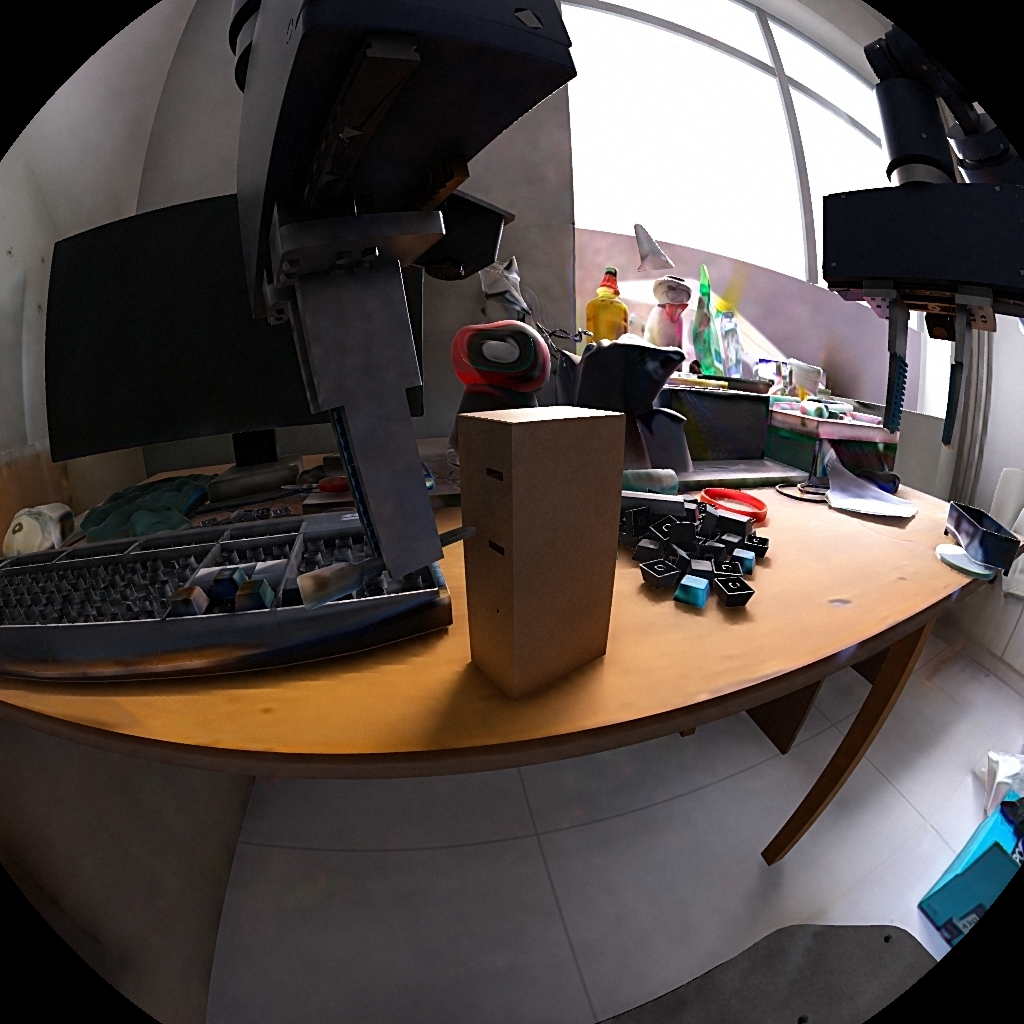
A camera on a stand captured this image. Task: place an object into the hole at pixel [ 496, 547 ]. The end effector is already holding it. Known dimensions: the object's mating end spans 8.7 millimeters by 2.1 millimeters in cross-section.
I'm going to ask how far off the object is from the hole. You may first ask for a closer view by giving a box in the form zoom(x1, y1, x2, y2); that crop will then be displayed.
zoom(420, 480, 540, 600)
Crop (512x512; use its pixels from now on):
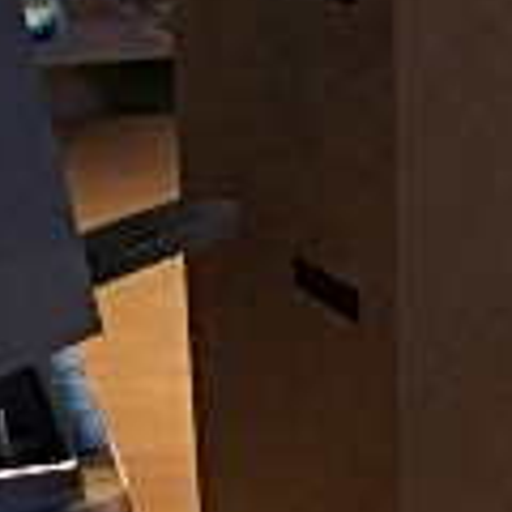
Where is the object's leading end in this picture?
(227, 207)
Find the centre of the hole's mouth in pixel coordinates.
(325, 288)
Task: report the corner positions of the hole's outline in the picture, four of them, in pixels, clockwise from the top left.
(292, 253), (360, 292), (360, 325), (293, 285)
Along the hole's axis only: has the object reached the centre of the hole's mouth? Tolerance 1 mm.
no
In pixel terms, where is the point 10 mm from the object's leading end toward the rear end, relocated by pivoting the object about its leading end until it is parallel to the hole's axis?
(113, 236)
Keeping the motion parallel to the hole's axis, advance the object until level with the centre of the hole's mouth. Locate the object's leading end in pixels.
(270, 196)
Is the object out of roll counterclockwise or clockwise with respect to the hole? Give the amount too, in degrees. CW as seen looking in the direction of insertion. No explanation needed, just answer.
counterclockwise, 5°
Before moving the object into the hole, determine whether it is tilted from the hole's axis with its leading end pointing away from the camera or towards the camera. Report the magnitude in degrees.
towards, 1°
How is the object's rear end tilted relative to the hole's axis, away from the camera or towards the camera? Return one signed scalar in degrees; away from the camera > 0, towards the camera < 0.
+1
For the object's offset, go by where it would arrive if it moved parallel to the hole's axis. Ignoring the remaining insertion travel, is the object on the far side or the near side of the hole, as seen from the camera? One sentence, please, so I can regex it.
It is on the far side.
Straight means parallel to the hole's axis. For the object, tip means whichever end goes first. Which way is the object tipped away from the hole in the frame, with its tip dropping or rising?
rising
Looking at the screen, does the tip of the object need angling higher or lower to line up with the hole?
Lower
